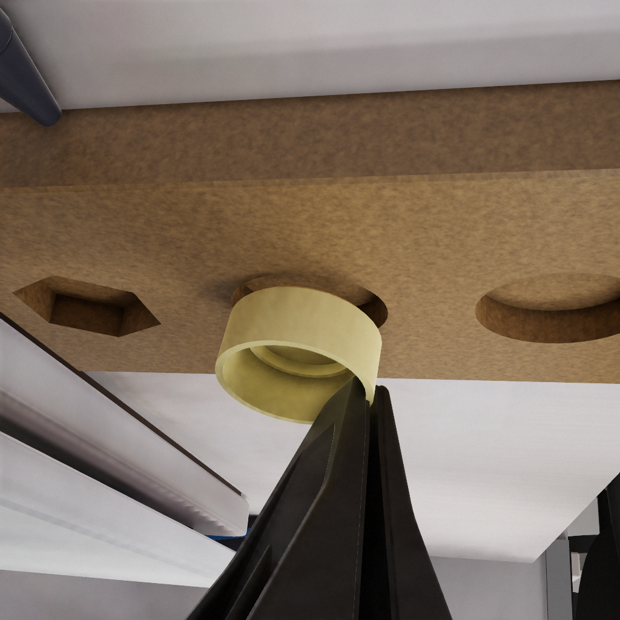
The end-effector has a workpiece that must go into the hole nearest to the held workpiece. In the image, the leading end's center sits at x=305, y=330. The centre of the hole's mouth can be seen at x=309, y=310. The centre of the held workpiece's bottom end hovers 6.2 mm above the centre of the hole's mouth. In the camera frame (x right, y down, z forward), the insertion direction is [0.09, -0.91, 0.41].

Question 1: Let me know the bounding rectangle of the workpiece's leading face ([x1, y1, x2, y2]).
[231, 282, 381, 371]
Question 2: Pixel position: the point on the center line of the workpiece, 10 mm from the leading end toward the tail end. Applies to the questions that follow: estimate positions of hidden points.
x=296, y=372
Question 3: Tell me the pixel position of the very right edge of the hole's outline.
x=387, y=317
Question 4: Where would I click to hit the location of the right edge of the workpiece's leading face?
x=381, y=344
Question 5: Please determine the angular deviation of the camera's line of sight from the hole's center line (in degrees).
65.8°
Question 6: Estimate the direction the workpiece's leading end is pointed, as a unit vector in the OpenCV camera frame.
[0.18, -0.80, 0.57]
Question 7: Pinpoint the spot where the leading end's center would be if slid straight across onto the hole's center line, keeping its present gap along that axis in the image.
x=306, y=337
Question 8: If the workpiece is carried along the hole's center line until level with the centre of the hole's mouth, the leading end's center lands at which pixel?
x=308, y=303
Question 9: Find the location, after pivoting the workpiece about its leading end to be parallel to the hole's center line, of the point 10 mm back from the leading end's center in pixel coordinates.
x=301, y=377
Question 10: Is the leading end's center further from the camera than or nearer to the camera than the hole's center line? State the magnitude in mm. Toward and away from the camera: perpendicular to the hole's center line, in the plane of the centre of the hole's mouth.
Nearer, 3 mm
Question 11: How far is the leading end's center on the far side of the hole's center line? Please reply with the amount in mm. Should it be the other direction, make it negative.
-3
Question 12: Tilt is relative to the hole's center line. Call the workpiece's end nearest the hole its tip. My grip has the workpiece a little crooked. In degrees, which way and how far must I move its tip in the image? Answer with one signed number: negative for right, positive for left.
5.7°
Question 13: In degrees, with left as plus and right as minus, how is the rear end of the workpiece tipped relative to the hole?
+5.7°
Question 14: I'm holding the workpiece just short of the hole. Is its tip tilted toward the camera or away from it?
Away from the camera.
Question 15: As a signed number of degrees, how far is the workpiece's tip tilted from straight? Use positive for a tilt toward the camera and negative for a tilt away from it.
-10.8°
